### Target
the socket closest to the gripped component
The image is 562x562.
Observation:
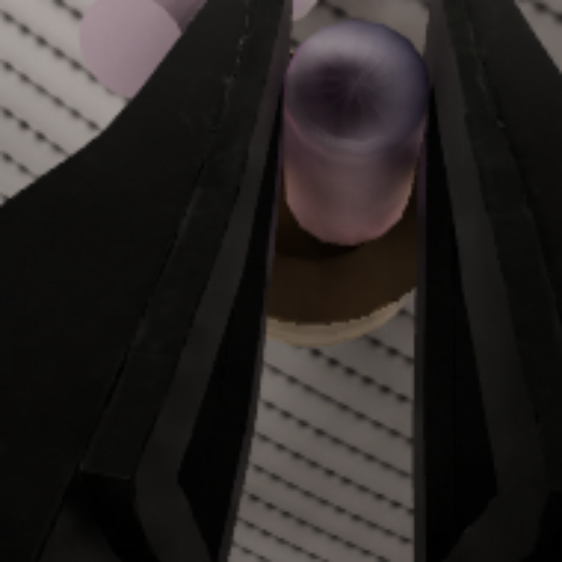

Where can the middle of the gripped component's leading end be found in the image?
[347, 187]

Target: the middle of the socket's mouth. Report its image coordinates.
[314, 181]

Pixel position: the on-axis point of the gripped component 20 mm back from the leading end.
[352, 137]

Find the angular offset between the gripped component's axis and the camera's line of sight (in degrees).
15.7

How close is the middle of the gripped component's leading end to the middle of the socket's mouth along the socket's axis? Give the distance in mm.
Can't tell exactly from nearly end-on: roughly 0 to 8 mm. A side view would help.

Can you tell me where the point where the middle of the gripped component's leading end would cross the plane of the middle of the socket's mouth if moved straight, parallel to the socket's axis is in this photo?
[347, 189]

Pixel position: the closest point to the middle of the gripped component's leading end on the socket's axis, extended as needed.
[314, 179]

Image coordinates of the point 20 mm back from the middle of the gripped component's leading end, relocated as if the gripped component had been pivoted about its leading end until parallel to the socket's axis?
[355, 142]

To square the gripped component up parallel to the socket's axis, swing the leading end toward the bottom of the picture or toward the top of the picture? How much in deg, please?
1.8 degrees up

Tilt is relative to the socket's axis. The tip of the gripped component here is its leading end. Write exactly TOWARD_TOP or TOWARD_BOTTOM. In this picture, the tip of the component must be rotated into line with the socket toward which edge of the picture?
TOWARD_TOP

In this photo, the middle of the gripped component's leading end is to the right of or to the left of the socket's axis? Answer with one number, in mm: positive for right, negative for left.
4.0

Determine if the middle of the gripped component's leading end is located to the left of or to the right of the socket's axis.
Right
